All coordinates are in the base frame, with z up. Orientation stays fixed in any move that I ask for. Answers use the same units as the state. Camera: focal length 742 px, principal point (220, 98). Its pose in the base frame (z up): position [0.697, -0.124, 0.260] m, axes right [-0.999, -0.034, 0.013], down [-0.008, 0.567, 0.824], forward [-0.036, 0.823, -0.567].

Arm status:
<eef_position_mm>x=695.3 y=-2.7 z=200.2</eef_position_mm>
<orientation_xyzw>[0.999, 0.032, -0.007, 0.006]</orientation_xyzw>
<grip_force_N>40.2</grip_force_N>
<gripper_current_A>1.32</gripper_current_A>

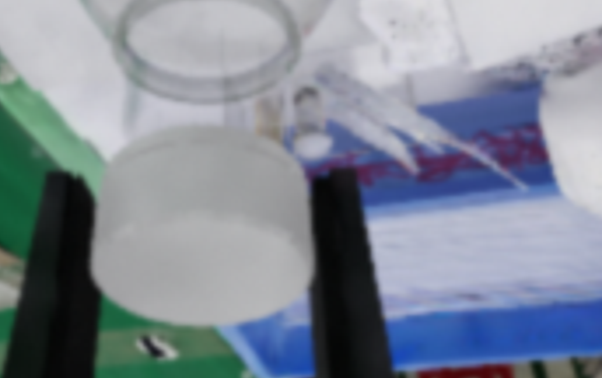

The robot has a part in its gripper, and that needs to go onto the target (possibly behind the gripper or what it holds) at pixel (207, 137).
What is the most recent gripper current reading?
1.32 A

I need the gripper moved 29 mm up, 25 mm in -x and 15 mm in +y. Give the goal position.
x=670.3 y=12.3 z=229.2
